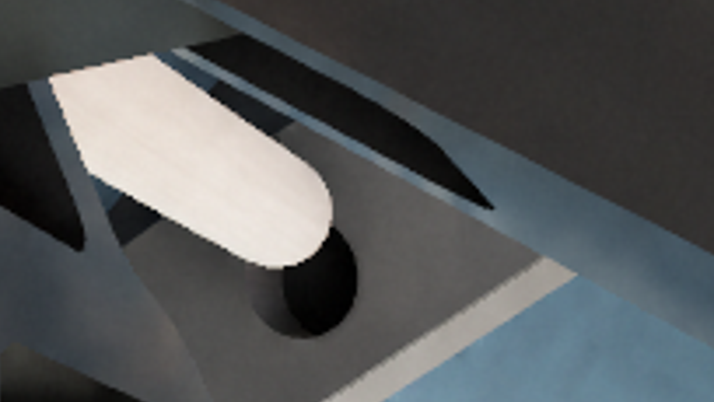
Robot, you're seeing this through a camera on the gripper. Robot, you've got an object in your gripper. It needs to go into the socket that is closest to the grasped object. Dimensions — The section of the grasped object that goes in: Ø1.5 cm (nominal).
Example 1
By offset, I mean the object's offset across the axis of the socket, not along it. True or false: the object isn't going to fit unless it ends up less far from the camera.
True
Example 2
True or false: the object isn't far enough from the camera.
False
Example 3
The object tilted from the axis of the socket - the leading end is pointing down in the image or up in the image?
down
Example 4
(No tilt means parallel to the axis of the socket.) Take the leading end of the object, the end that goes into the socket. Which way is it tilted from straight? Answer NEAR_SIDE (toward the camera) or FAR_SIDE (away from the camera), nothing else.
FAR_SIDE
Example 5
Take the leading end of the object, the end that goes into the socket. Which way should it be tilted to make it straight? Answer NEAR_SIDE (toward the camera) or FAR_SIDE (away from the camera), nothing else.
NEAR_SIDE
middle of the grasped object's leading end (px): (282, 214)
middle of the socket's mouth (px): (299, 275)
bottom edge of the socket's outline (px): (292, 338)
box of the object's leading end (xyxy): [231, 163, 334, 268]
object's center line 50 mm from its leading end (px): (131, 107)
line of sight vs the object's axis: 23°
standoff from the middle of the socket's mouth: 2.5 mm
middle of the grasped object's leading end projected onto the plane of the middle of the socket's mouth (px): (290, 216)
